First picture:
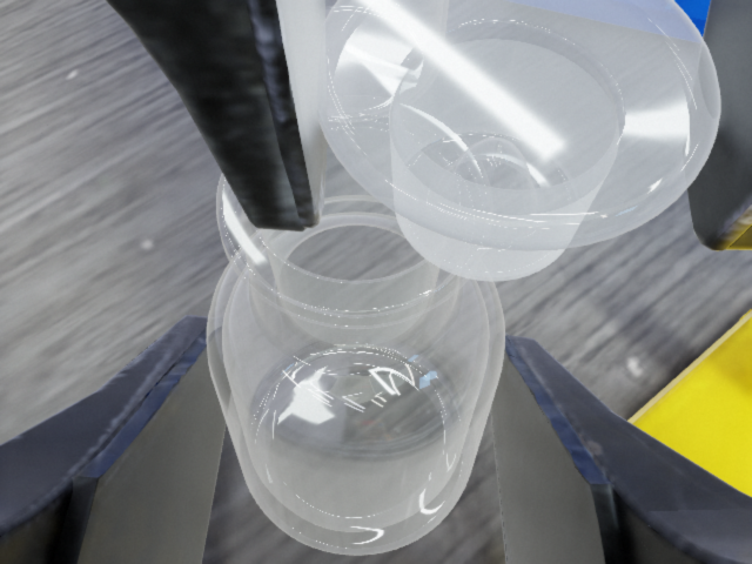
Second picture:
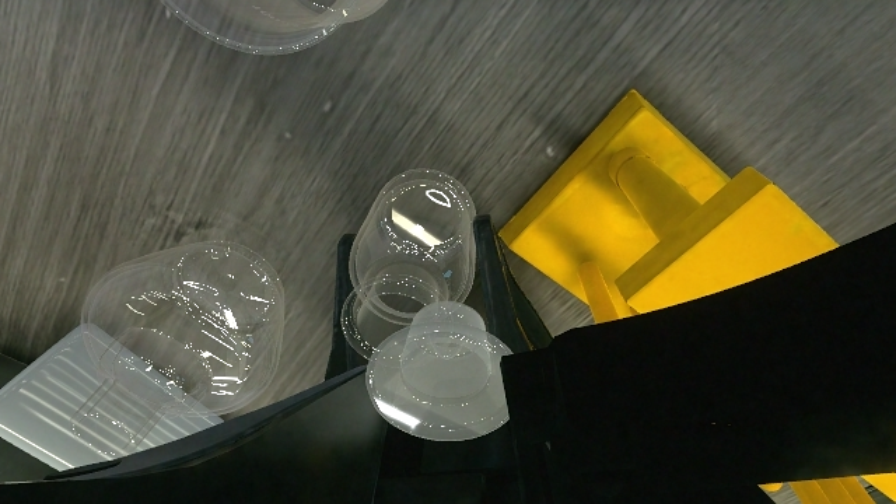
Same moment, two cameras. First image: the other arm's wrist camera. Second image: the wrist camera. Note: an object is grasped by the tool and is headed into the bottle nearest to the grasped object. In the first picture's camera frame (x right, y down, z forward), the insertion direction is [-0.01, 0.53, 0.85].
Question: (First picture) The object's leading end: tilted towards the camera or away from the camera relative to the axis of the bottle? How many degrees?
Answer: 1.0° away

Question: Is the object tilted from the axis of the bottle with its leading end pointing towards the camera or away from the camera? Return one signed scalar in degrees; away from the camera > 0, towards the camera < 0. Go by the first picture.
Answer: 1.0

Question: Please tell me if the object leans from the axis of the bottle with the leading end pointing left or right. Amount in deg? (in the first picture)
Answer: 0.7° left

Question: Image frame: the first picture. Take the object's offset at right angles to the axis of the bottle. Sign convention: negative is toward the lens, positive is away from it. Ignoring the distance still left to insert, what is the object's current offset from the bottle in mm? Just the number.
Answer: -0.8

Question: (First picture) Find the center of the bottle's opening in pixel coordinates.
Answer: (354, 194)

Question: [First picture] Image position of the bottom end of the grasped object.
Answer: (485, 202)

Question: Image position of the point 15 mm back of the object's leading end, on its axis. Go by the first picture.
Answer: (505, 114)

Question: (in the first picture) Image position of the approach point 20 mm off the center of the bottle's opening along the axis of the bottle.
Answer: (353, 70)

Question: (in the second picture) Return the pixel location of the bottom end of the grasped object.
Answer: (448, 330)

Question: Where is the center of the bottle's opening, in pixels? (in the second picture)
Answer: (396, 328)

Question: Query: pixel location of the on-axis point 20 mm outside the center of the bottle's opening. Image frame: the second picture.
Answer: (383, 378)

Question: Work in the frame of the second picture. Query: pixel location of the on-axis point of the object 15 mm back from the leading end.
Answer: (445, 369)

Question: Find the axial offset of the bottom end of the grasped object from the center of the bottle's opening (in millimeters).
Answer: 1.7

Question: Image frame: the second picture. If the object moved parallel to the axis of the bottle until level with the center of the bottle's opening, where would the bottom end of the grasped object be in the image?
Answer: (448, 327)

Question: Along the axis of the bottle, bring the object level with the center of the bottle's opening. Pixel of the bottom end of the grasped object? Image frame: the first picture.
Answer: (483, 211)

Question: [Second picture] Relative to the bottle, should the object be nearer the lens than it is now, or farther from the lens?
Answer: Farther
